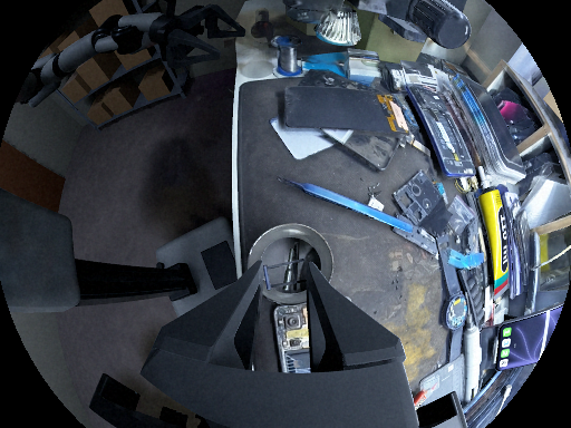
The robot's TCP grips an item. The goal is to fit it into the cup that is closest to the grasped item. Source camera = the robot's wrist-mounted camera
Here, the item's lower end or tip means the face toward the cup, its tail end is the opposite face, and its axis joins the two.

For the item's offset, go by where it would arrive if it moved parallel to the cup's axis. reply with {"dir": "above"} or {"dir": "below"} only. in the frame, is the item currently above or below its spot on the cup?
{"dir": "below"}

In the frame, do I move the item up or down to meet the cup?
up

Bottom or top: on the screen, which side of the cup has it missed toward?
bottom

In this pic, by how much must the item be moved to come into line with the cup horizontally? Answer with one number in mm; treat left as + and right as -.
-2.9 mm

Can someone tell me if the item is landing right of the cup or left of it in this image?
It's landing left of it.

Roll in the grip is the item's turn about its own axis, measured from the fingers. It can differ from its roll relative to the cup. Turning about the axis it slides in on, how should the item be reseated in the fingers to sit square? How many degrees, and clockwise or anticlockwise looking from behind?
13 degrees clockwise

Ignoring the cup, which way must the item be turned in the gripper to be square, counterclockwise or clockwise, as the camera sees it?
It must be turned clockwise in the gripper.
